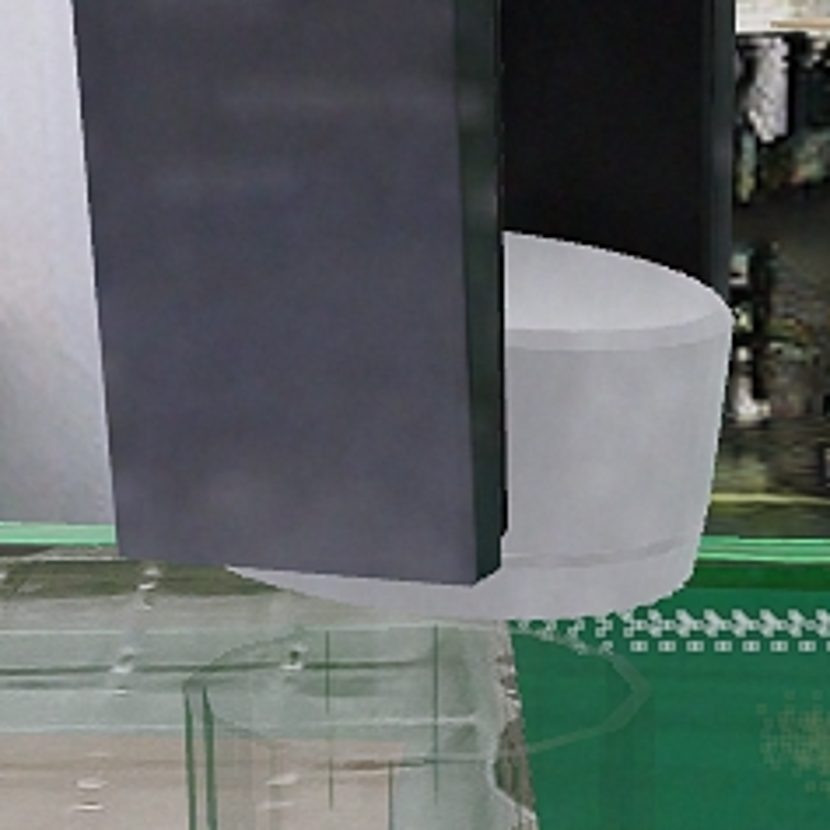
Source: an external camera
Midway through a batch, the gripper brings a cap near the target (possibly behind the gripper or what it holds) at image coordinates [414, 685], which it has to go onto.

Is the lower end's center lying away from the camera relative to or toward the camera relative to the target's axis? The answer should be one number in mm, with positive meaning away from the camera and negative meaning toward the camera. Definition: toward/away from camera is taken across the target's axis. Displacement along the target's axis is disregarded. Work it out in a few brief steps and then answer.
Lower end at (415, 528), target at (414, 685)
Gap along the axis ≈ 11.4 mm
Pushed straight on, it lands at (418, 683)
Its miss has a component of 2.0 px away from the camera
Scale that way ≈ 4.25 px/mm
Offset = 2.0 / 4.25 = 0.5 mm
Answer: +0.5
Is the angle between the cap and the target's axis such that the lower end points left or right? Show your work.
Lower end at (415, 528)
10 mm back along its center line: (433, 389)
If it were straight, that would be at (413, 387)
The difference has a component of 19.6 px right
At about 14.63 px/mm, that's 19.6 / 14.63 = 1.3 mm
Its tail end leans asin(1.3 / 10) = 7° that way, so its lower end points left
Answer: Left
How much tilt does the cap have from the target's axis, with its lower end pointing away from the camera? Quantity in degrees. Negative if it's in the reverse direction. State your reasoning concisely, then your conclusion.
If it were straight, the cap would be seen about 76° from end-on
It's seen about 74° from end-on
Its tail end leans 76 - 74 = 2° toward the camera, so its lower end points away from the camera
Answer: +2
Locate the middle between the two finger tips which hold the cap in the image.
(449, 470)
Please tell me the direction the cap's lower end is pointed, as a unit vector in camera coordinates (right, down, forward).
[-0.08, 0.95, 0.29]
